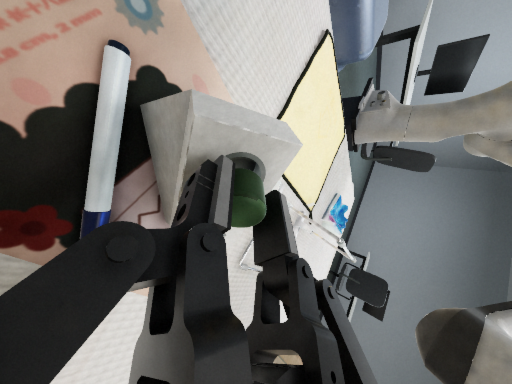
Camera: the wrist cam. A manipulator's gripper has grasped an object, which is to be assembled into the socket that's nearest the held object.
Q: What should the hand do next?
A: Swing the object's tail end 12° right and 3° farther from the camera, pivoting on its leading end. Move the object 0.5 mm right and 1.5 mm closer to the camera. Then guide it straight in.
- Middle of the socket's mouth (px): (236, 178)
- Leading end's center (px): (238, 186)
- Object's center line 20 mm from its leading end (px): (237, 215)
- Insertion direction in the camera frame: [-0.26, -0.75, 0.61]
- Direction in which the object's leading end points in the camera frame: [-0.05, -0.76, 0.65]
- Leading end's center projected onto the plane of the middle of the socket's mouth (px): (236, 180)
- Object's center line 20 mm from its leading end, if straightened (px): (245, 215)
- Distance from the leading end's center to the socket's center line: 1.6 mm
